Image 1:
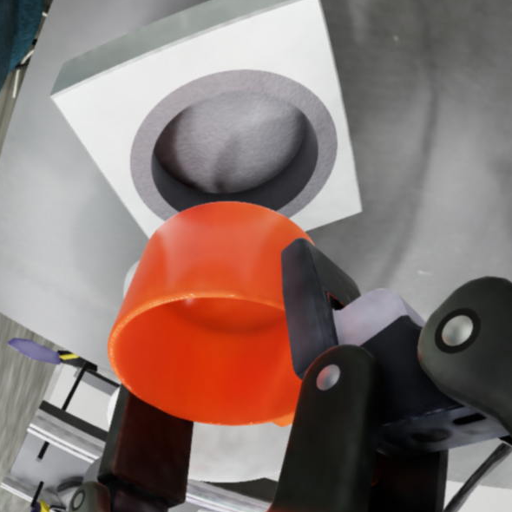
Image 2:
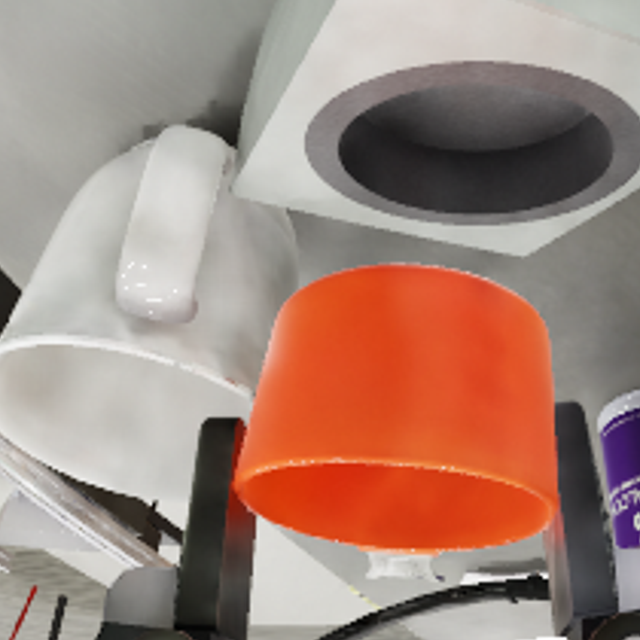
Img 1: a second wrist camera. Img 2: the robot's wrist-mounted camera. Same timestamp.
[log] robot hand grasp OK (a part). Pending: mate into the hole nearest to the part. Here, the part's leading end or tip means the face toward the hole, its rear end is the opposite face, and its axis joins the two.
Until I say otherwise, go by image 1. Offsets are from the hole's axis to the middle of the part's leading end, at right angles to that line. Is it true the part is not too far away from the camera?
No
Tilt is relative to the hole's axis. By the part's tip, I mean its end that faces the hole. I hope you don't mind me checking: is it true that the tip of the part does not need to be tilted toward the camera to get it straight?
No
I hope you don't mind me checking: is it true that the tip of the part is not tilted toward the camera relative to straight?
Yes
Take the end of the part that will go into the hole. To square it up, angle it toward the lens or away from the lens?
Toward the lens
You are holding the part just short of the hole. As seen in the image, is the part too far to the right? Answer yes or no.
No
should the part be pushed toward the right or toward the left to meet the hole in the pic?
toward the right
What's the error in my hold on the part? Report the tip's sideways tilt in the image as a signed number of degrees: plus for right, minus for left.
9°
